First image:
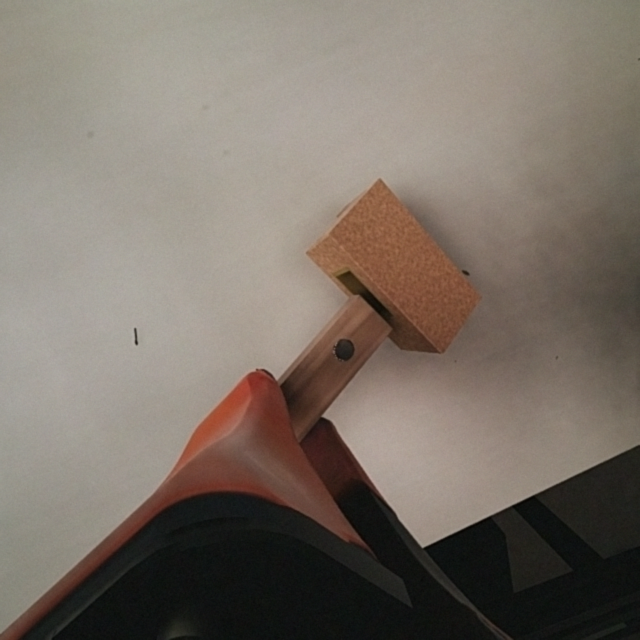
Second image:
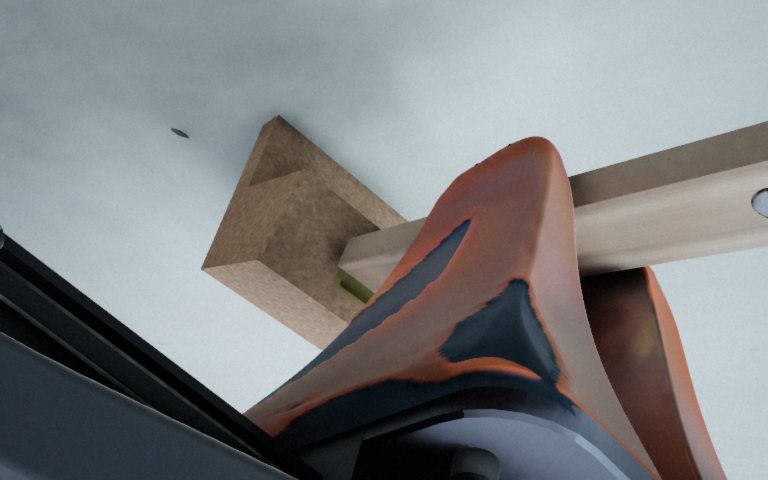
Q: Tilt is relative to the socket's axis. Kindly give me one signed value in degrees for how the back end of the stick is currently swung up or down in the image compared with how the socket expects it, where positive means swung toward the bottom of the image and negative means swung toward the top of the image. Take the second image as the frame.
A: -4°

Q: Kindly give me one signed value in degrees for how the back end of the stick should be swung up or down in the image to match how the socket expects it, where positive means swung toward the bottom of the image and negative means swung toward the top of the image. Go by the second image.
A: +4°

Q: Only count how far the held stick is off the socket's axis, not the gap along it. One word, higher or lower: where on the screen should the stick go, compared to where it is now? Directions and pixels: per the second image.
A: lower

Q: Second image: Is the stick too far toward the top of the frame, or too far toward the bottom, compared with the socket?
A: Too far toward the top

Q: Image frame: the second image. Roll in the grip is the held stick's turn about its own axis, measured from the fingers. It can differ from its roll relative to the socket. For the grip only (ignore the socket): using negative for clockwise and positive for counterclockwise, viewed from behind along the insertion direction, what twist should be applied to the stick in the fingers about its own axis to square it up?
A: -6°

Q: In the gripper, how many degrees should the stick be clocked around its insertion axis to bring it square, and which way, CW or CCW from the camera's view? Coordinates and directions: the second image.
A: 6° CW

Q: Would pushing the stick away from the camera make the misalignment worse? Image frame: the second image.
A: No

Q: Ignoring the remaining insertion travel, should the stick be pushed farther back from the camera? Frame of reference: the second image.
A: Yes.

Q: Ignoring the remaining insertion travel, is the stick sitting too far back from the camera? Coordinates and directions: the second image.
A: No.

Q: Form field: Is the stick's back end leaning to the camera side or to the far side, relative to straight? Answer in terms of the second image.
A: The back end leans 3° to the far side.

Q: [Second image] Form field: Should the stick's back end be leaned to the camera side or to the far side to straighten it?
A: The back end should be leaned 3° to the camera side.
